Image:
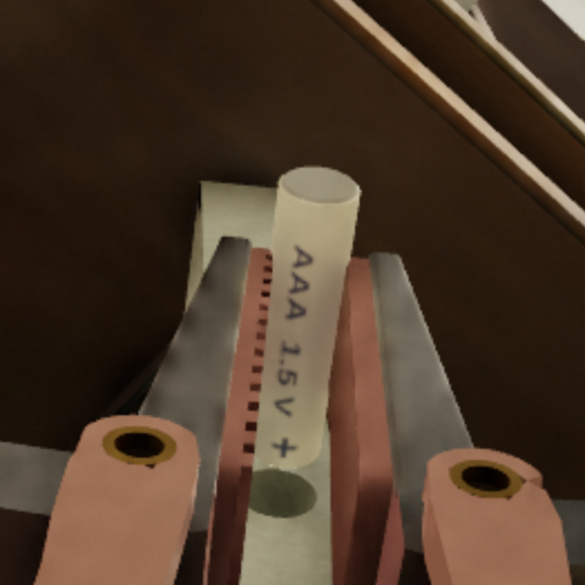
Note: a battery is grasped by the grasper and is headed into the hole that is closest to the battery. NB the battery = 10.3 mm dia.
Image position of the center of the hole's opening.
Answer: (277, 492)

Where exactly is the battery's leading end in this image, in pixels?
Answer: (283, 453)

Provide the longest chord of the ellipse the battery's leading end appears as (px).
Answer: 71 px

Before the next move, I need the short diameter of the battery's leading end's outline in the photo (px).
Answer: 44 px

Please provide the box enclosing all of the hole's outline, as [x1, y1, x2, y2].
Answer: [236, 469, 317, 518]

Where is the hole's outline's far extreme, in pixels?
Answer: (280, 469)

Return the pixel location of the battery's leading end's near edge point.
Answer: (279, 475)

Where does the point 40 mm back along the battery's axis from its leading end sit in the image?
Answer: (316, 212)

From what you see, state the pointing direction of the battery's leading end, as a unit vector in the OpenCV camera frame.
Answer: [-0.12, 0.93, 0.35]

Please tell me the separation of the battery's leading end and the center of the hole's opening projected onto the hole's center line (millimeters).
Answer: 8.4 mm

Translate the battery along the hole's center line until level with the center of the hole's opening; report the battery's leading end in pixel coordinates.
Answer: (275, 498)

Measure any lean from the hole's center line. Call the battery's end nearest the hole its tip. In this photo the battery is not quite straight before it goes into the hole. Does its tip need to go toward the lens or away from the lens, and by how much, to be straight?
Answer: Toward the lens, 4°

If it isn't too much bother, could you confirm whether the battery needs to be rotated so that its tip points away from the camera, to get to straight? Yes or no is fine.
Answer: No

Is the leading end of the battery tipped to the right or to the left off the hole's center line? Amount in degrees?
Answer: right, 1 degree

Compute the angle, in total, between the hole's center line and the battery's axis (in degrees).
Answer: 5 degrees
